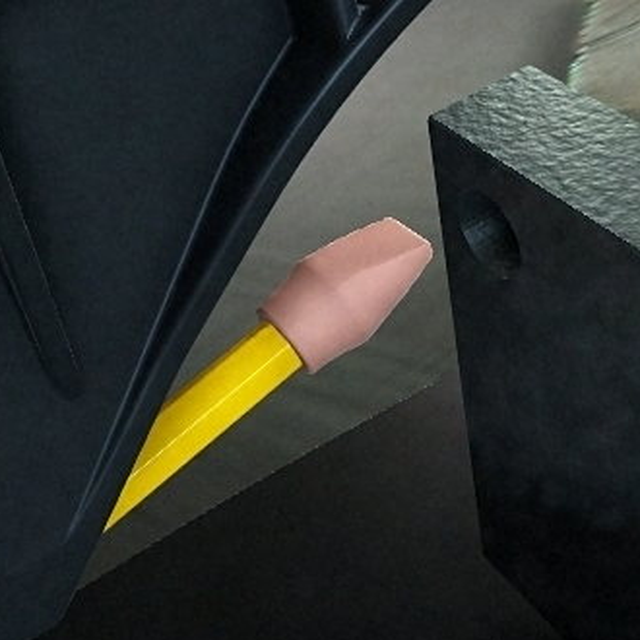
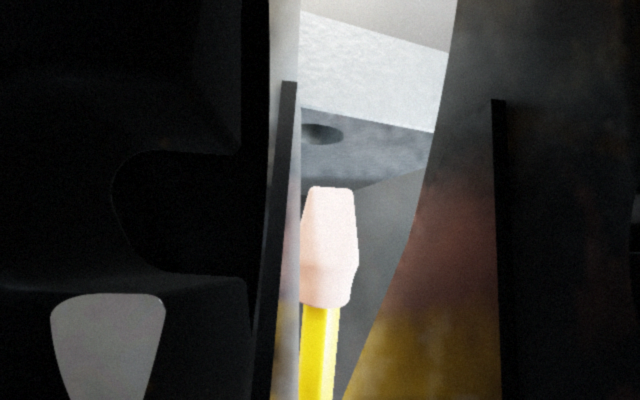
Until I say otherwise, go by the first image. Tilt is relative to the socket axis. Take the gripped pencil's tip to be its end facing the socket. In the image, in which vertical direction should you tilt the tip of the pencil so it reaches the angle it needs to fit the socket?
Down

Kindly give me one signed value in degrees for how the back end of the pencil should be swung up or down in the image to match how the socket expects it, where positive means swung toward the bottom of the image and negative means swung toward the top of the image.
-10.6°

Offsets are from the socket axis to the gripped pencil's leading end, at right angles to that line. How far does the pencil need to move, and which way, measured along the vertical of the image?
5.2 mm toward the bottom

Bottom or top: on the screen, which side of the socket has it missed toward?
top

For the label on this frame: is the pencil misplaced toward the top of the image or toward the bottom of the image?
Top

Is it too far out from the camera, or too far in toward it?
Too far in toward the camera, 7.5 mm.

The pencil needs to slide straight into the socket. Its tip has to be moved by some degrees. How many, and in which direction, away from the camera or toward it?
6.2 degrees, away from the camera.
